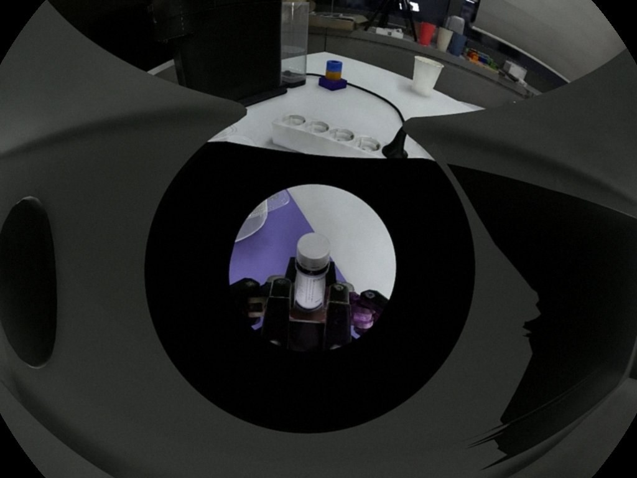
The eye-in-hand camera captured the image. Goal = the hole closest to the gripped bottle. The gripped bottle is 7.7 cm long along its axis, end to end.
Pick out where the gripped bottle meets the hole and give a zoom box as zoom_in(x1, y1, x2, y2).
zoom_in(250, 250, 350, 350)
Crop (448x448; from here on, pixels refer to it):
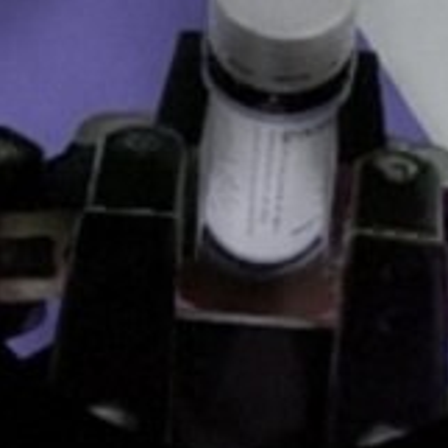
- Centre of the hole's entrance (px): (264, 205)
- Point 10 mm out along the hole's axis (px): (266, 185)
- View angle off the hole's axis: 22.2°
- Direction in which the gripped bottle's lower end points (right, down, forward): [-0.07, 0.63, 0.77]
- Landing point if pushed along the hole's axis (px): (263, 220)
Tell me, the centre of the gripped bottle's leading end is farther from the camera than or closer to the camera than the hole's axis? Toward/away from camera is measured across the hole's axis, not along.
Closer
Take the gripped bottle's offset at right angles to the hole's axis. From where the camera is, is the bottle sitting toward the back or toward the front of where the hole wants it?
front
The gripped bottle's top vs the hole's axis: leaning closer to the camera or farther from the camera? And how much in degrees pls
3.8° farther
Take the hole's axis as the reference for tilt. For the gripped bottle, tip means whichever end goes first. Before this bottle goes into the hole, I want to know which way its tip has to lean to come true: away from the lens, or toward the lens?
Away from the lens
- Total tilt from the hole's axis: 3.8°
